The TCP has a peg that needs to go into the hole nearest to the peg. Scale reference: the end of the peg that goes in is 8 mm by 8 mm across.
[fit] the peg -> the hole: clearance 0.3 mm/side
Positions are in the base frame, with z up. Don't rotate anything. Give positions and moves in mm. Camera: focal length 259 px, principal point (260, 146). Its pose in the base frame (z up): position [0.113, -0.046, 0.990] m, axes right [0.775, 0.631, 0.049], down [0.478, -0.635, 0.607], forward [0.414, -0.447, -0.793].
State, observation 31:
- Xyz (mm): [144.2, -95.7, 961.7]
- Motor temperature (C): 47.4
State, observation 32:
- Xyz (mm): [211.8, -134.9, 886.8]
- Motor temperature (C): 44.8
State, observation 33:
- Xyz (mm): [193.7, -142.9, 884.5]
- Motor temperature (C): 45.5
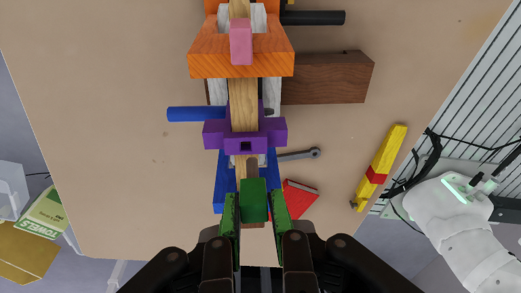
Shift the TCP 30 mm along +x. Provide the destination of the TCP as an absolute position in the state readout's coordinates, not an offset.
[223.7, -142.9, 884.5]

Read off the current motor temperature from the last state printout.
45.5 C

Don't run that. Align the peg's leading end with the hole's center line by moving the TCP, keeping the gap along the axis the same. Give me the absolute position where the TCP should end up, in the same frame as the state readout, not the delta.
[195.1, -152.6, 884.5]
